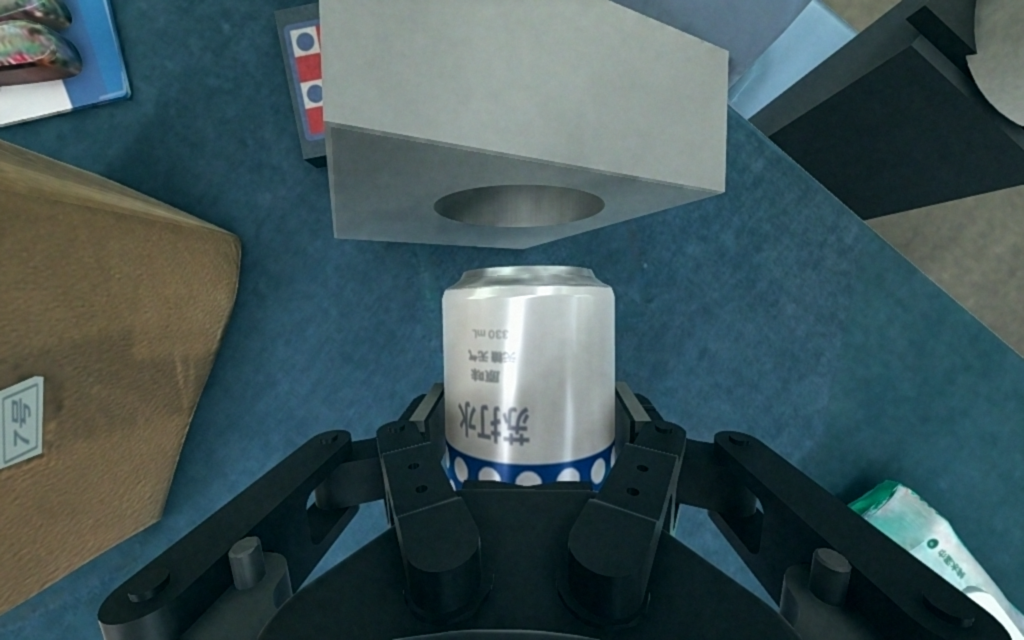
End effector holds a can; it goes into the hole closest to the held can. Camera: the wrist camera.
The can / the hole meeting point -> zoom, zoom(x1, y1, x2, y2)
zoom(290, 170, 760, 640)
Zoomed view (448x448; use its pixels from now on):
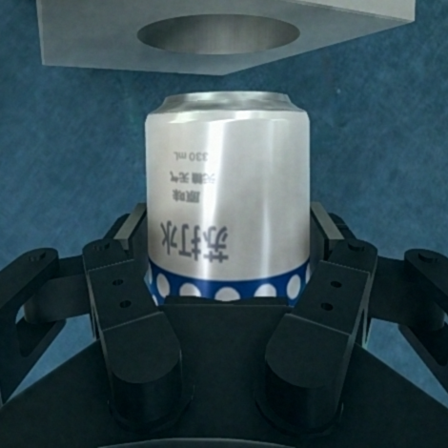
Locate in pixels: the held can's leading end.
[226, 97]
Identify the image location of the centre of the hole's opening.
[218, 38]
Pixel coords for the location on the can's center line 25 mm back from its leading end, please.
[226, 158]
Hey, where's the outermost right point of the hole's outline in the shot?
[298, 37]
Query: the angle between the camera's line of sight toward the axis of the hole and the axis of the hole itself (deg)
77
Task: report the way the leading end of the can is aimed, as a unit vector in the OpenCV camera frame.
[-0.01, -1.00, -0.05]
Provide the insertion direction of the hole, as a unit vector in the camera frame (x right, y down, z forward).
[-0.01, -1.00, -0.06]
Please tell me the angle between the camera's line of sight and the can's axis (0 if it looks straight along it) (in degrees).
85
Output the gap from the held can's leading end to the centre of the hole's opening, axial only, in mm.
25.3
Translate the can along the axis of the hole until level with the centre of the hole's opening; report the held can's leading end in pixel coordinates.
[225, 33]
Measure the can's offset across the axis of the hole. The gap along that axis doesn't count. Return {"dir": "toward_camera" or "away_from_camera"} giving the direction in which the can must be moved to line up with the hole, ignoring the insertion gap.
{"dir": "away_from_camera"}
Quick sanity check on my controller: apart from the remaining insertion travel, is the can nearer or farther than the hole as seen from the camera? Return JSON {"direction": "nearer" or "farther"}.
{"direction": "nearer"}
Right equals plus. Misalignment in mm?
3.2 mm
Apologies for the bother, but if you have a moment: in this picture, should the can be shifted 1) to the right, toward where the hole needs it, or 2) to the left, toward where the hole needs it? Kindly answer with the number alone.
2
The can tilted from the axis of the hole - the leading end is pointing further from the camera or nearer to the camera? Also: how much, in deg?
1° further
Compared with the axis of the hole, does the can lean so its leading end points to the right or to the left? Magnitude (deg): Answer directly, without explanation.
0°
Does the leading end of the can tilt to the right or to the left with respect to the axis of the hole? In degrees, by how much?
0°
